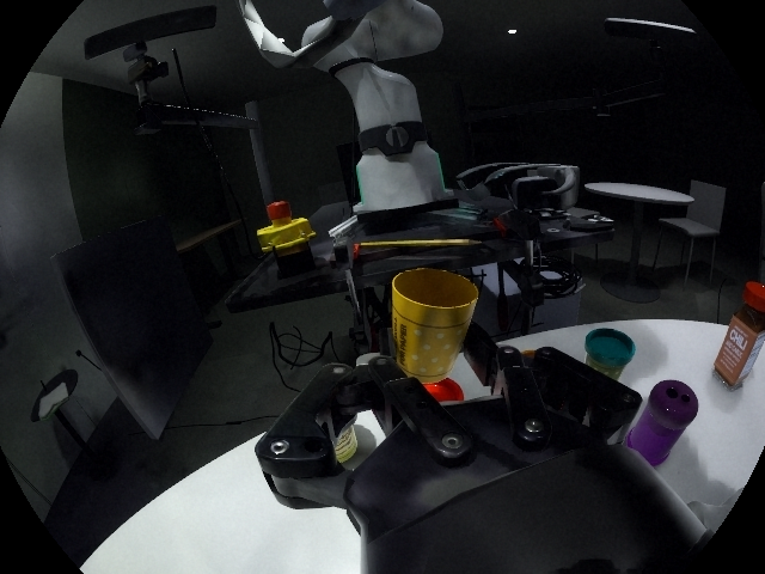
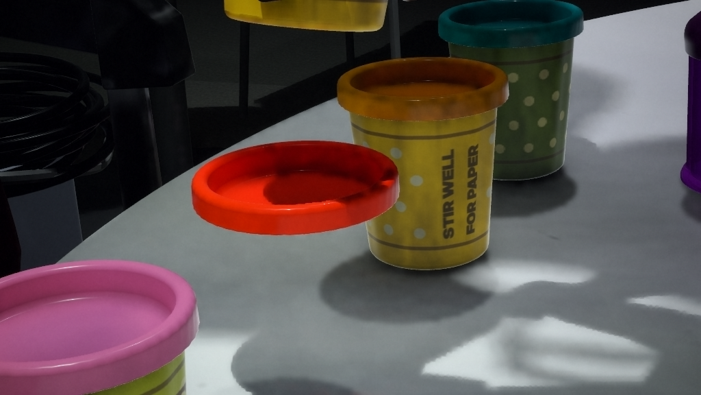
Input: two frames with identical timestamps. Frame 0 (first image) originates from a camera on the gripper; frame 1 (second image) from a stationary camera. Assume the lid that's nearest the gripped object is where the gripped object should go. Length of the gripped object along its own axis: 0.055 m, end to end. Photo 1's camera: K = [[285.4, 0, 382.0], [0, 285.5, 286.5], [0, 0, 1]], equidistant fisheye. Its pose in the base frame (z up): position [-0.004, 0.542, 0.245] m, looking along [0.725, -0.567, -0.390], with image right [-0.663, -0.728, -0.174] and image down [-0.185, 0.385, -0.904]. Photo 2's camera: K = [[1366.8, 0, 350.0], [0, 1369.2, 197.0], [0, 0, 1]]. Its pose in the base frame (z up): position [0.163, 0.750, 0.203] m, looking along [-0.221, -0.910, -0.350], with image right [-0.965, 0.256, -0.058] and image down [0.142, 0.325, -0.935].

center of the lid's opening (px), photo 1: (428, 397)
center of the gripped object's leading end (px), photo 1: (423, 364)
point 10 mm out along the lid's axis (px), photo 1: (427, 388)
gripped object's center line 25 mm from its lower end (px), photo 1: (429, 332)
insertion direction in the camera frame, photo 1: [0.17, 0.90, 0.39]
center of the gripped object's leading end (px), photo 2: (303, 24)
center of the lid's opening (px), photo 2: (295, 172)
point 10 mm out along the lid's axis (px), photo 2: (292, 133)
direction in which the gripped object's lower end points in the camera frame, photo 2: [-0.10, 0.98, 0.18]
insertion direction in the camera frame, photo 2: [0.06, 0.94, 0.35]
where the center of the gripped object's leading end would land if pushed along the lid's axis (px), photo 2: (313, 176)
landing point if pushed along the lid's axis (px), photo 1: (428, 403)
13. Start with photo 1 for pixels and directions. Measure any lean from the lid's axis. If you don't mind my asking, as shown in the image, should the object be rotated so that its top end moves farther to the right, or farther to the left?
Its top end should move 13° farther to the left.
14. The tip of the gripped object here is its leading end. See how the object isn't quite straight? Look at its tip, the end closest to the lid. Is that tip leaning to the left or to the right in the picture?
Left
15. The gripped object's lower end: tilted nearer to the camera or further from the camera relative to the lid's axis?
further
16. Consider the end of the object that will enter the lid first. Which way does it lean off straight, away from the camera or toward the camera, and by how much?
Away from the camera, 3°
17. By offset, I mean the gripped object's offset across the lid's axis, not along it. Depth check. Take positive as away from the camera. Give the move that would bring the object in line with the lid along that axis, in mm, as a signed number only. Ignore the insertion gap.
+6.0
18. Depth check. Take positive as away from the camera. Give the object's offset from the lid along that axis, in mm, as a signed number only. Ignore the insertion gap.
-6.0
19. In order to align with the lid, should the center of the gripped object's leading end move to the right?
yes
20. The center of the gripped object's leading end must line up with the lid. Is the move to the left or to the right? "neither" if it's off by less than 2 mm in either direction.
neither
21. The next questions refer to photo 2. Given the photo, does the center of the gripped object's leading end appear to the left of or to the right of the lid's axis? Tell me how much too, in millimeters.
4.5 mm right
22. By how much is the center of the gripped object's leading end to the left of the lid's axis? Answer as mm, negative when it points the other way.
-4.5
